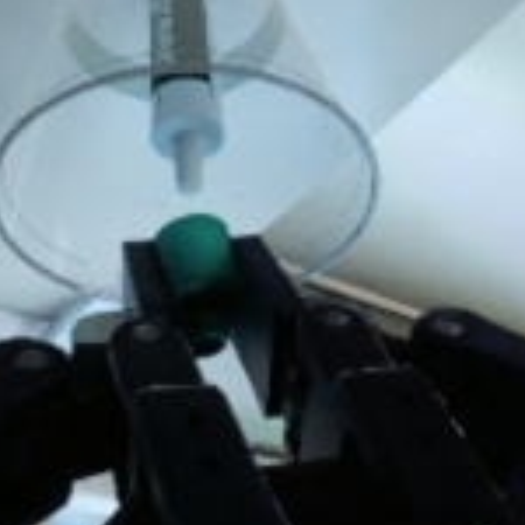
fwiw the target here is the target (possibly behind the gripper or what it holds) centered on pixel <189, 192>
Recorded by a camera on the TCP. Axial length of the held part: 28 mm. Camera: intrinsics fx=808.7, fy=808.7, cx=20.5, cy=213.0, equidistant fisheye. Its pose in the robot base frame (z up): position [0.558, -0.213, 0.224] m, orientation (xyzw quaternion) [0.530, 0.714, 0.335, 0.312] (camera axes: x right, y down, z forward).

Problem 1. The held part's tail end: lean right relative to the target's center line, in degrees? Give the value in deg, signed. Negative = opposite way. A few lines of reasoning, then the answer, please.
Leading end at [189, 238]
20 mm back along its center line: [200, 314]
If it were straight, that would be at [192, 320]
The difference has a component of 8.0 px right
At about 4.91 px/mm, that's 8.0 / 4.91 = 1.6 mm
Its tail end leans asin(1.6 / 20) = 5° that way, so its leading end points left
=> 5
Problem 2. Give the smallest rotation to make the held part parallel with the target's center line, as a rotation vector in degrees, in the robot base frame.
[2, 7, 0]
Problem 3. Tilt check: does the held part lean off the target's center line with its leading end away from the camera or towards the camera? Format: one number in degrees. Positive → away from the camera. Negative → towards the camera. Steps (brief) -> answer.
If it were straight, the held part would be seen about 56° from end-on
It's seen about 50° from end-on
Its tail end leans 56 - 50 = 6° towards the camera, so its leading end points away from the camera
=> 6
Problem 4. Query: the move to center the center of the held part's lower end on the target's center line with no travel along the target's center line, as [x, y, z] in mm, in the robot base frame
[0.2, 0.6, 0.0]
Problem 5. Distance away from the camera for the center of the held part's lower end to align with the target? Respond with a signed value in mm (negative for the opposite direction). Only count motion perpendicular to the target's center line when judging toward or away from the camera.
0.5
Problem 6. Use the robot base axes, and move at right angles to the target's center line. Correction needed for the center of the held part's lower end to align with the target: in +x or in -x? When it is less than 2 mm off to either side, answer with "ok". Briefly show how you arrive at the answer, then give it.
Move right ≈ 0.4 mm, along [-0.43, 0.90, 0.00]
Move away from the camera ≈ 0.5 mm, along [0.90, 0.43, 0.00]
x: 0.4 × -0.43 + 0.5 × 0.9 = 0.3 mm
=> ok
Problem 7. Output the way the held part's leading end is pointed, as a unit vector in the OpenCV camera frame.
[0.03, -0.74, 0.67]
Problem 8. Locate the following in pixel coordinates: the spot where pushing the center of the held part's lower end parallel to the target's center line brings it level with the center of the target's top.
[188, 191]
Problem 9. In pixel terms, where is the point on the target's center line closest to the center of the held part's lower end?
[191, 240]
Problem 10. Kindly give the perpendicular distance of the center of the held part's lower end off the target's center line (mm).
0.6 mm
